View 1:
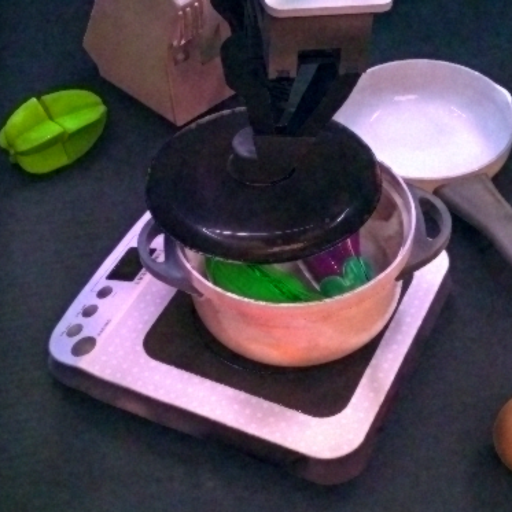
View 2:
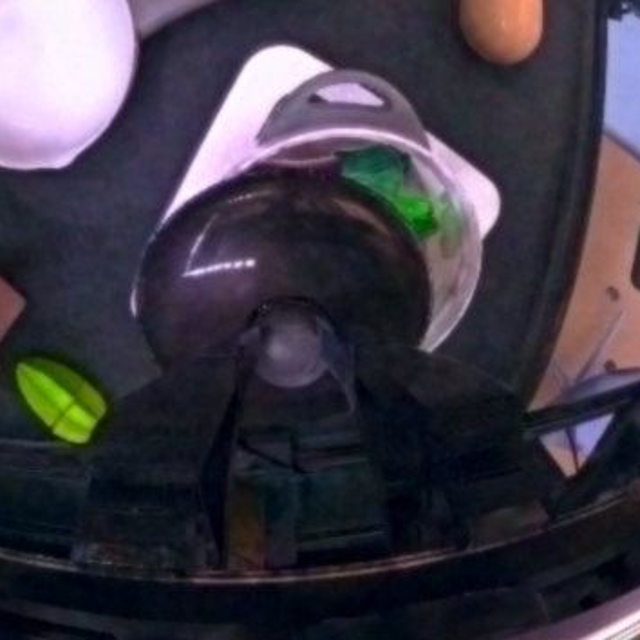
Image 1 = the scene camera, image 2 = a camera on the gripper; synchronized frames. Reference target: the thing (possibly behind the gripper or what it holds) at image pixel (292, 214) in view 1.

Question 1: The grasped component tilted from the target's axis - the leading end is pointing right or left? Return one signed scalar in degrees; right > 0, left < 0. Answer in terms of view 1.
-2
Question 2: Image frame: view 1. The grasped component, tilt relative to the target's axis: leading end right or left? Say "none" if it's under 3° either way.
none
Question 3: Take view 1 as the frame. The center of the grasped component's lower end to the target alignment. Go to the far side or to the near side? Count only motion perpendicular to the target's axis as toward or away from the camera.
near side
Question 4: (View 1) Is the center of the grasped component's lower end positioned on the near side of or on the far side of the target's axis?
far side
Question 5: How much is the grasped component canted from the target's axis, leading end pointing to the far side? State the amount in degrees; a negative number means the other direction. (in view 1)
-1
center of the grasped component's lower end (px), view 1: (262, 183)
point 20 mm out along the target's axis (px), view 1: (290, 182)
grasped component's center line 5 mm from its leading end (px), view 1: (262, 175)
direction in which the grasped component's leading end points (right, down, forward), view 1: [0.05, 0.66, 0.75]
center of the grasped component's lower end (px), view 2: (285, 315)
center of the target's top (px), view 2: (341, 282)
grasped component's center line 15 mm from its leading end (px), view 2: (287, 339)
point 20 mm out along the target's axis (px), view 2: (351, 314)
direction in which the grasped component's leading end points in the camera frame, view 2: [0.01, -0.48, 0.88]
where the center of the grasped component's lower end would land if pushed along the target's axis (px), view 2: (285, 311)
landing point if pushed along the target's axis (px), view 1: (263, 187)
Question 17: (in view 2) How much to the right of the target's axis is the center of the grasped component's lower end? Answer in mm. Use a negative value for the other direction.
-23.2
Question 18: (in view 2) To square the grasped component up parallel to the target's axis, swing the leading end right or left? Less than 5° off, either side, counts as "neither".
neither
